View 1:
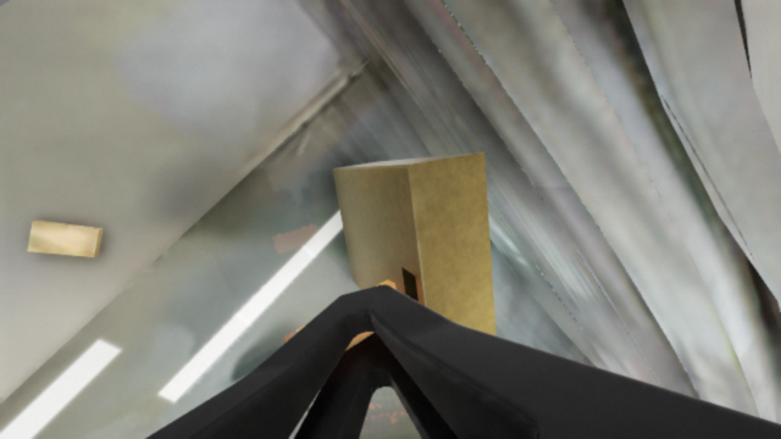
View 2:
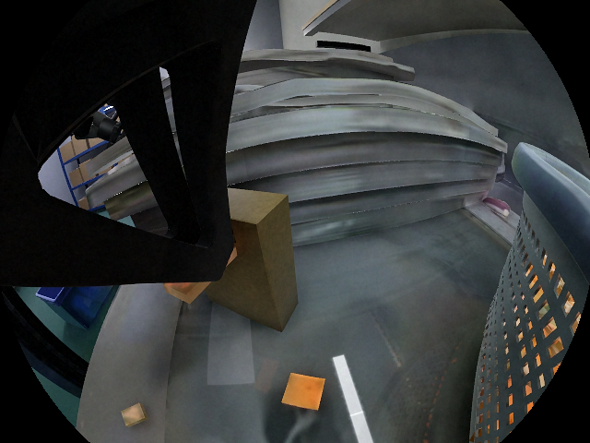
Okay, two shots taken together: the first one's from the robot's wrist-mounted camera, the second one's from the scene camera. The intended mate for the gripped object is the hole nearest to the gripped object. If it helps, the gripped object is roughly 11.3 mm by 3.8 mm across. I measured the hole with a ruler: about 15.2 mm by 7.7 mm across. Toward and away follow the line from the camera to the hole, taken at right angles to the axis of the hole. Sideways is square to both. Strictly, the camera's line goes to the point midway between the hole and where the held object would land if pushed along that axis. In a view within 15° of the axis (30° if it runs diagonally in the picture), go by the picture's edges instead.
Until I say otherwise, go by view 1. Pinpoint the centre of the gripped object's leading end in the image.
(395,297)
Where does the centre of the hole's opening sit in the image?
(411,296)
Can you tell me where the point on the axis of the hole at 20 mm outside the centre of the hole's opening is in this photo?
(342,321)
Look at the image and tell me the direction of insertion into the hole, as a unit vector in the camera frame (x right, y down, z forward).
[0.90, -0.22, 0.39]
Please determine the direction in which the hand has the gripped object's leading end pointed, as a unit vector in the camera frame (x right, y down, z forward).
[0.80, -0.35, 0.49]
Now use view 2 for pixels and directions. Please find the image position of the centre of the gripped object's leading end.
(224,248)
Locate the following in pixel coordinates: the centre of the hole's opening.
(219,231)
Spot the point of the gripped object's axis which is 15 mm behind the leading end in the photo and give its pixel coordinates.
(200,270)
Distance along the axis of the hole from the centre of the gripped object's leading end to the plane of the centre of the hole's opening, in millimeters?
2.2 mm
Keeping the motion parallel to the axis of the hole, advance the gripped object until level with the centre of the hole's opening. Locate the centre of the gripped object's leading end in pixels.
(228,245)
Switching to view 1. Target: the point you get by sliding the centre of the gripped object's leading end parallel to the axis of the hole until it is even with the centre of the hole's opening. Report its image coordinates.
(402,295)
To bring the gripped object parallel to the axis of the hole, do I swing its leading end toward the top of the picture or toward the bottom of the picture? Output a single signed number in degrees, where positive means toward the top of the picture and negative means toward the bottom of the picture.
-10.1
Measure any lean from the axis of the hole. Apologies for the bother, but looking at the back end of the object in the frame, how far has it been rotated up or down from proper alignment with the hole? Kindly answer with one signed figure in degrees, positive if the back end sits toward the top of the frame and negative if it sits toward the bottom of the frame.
-10.1°
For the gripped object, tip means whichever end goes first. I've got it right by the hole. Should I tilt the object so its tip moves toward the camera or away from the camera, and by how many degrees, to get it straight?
Tip toward the camera, 4.0°
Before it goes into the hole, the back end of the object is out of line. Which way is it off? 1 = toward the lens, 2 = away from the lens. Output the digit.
1
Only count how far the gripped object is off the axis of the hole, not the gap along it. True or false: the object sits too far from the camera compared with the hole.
True
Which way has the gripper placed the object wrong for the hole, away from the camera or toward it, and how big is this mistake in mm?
Away from the camera, 6.8 mm.
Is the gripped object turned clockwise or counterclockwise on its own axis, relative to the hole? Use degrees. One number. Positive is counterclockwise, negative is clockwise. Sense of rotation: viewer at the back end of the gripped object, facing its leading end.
-0.2
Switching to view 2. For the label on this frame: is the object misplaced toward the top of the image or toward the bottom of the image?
Bottom
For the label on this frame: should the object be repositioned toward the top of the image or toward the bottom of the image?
Top
